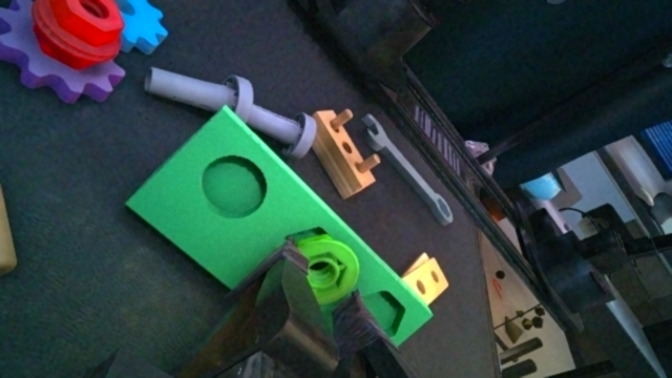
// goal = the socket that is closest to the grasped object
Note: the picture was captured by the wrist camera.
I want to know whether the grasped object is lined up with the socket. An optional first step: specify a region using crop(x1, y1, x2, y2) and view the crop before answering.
crop(260, 200, 390, 330)
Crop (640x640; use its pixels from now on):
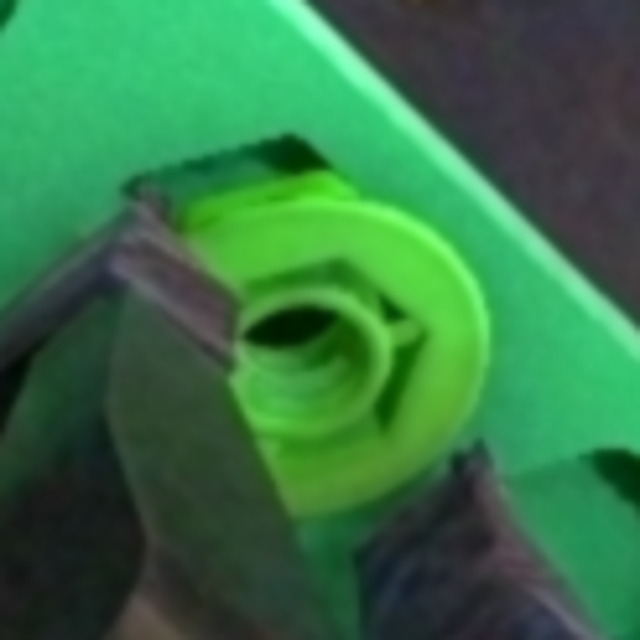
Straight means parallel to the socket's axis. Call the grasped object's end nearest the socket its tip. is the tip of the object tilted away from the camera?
no
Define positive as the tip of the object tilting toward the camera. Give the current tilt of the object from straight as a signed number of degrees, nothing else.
7
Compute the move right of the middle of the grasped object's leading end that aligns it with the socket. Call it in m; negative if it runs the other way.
-0.0033
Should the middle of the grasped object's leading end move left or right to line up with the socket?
left
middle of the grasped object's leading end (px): (281, 290)
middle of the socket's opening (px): (244, 287)
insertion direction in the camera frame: [-0.15, -0.29, 0.95]
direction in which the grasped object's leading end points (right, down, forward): [-0.17, -0.40, 0.90]
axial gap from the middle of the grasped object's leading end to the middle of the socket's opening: 0.0021 m
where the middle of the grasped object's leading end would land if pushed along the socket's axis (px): (279, 281)
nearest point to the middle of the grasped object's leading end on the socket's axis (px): (246, 296)
